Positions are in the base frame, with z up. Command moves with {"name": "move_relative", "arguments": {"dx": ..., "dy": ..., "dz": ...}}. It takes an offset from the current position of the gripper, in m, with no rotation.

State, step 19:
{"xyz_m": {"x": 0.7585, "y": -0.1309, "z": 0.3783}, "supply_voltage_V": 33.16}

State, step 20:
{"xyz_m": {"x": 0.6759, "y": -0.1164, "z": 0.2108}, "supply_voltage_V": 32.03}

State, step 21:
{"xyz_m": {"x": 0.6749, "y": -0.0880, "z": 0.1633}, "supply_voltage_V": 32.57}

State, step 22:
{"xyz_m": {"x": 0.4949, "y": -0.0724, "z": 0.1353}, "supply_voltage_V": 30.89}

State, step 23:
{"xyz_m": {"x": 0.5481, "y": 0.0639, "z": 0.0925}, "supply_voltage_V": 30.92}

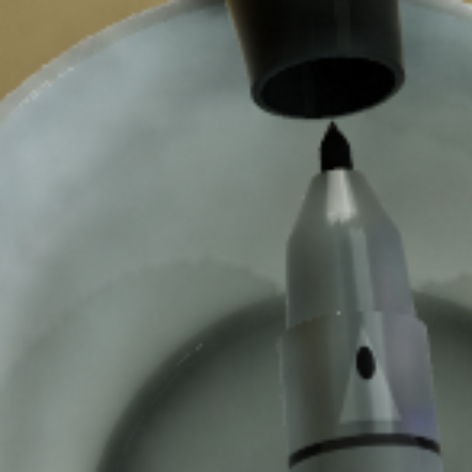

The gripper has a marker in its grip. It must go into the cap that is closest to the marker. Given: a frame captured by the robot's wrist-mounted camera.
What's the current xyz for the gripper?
{"x": 0.5481, "y": 0.0639, "z": 0.0925}
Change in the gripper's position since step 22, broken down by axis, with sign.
{"x": 0.0532, "y": 0.1363, "z": -0.0428}
